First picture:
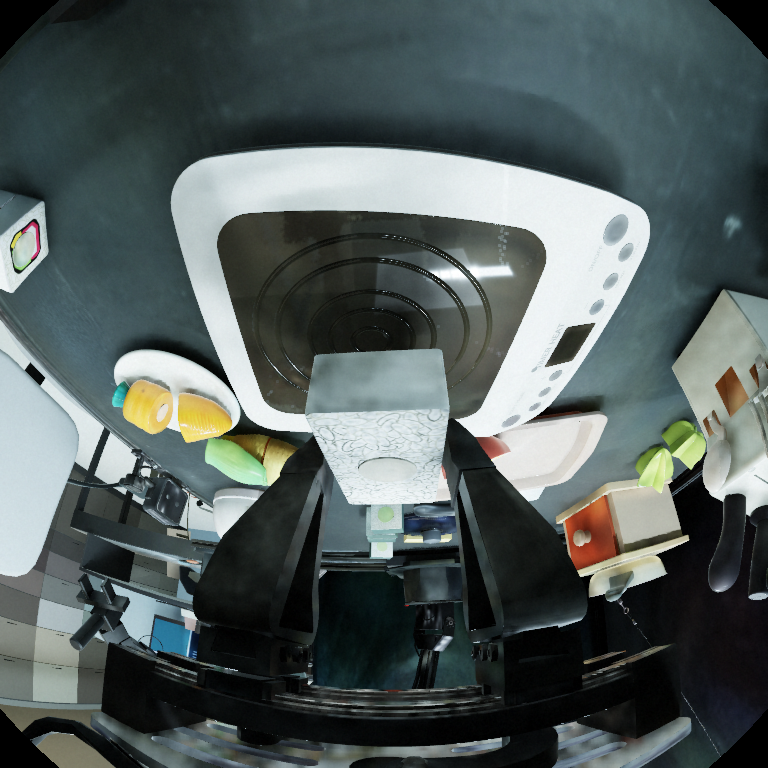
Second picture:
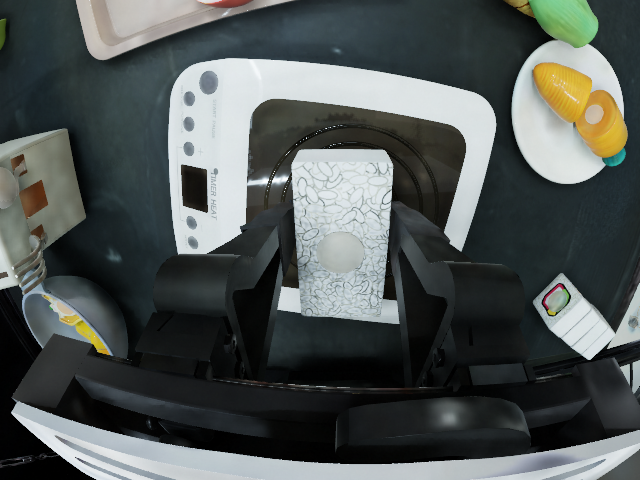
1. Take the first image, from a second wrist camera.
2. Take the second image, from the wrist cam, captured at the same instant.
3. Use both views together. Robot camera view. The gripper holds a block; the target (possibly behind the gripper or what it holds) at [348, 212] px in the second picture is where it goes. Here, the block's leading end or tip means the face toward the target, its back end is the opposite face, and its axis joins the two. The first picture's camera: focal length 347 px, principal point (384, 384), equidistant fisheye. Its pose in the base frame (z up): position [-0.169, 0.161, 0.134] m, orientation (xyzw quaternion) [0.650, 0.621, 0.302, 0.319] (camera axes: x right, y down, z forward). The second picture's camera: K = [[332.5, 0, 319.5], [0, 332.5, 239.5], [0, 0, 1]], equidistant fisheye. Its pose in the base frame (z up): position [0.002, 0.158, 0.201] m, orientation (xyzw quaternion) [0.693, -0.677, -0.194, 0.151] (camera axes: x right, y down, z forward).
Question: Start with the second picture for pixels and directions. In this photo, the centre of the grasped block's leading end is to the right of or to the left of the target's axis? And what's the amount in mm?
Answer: Left, 3 mm

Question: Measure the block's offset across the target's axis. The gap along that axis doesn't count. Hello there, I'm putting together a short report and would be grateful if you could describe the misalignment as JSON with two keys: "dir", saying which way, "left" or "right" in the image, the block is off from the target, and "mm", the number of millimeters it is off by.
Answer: {"dir": "left", "mm": 3}

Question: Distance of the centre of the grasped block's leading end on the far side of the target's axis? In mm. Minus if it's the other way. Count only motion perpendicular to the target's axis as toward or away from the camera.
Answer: -7

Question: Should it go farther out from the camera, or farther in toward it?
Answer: Farther out from the camera, 7 mm.

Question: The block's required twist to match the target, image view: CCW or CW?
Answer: CW

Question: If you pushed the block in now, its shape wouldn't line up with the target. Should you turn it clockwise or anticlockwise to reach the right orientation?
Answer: Turn it clockwise.
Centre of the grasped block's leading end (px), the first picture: (386, 418)
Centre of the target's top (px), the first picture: (376, 342)
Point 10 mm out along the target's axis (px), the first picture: (375, 361)
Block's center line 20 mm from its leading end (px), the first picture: (385, 469)
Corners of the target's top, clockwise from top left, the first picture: (154, 168), (614, 193), (489, 438), (250, 429)
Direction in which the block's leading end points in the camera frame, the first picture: [0.01, -0.79, 0.62]
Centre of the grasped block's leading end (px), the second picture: (342, 226)
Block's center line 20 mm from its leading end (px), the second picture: (342, 249)
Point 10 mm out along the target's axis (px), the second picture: (348, 220)
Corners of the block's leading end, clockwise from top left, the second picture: (297, 149), (386, 149), (377, 290), (305, 289)
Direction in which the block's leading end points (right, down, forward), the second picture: [0.06, -0.47, 0.88]
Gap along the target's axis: 32 mm
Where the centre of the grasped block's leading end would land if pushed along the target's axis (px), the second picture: (342, 201)
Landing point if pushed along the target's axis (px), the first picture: (386, 353)
